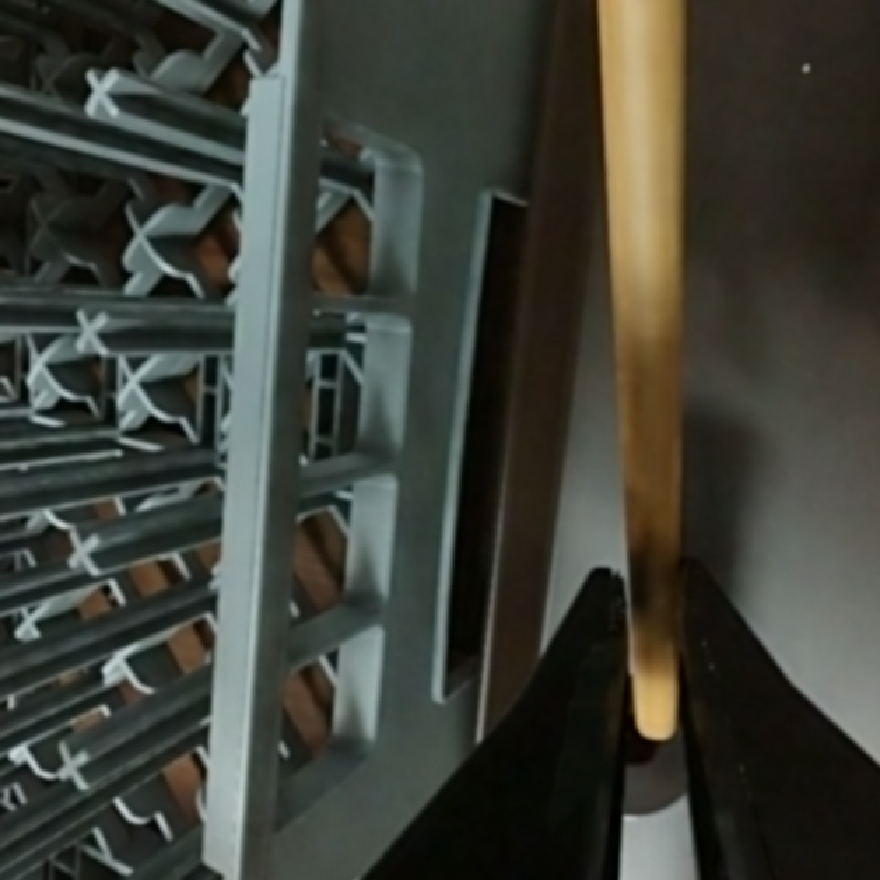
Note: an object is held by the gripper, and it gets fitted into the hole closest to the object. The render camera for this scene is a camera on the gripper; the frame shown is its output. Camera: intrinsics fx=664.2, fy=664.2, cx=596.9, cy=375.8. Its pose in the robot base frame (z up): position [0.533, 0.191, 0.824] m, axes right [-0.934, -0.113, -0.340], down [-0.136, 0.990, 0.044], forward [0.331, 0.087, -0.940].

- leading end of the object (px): (656, 721)
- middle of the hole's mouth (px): (632, 739)
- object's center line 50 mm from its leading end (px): (652, 517)
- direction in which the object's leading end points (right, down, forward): [0.06, 0.84, 0.54]
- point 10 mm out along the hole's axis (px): (630, 709)
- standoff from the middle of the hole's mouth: 11 mm
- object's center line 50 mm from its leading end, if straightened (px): (649, 517)
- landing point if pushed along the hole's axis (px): (657, 754)

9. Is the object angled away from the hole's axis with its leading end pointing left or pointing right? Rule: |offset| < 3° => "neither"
neither

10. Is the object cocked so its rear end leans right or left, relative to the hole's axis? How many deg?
0°

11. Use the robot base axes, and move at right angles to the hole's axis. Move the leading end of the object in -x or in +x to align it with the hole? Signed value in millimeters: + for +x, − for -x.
5

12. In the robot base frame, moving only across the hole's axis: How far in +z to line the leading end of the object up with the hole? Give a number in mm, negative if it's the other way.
-1

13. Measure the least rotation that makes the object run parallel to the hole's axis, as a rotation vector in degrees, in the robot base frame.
[0, 0, 0]

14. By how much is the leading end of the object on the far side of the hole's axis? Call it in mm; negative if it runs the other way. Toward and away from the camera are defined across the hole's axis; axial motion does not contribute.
-3

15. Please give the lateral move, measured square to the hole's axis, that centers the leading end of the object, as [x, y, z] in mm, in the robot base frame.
[5.3, -0.6, -1.0]

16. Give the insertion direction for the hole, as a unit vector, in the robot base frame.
[0.00, 0.87, -0.49]
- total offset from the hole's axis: 5 mm
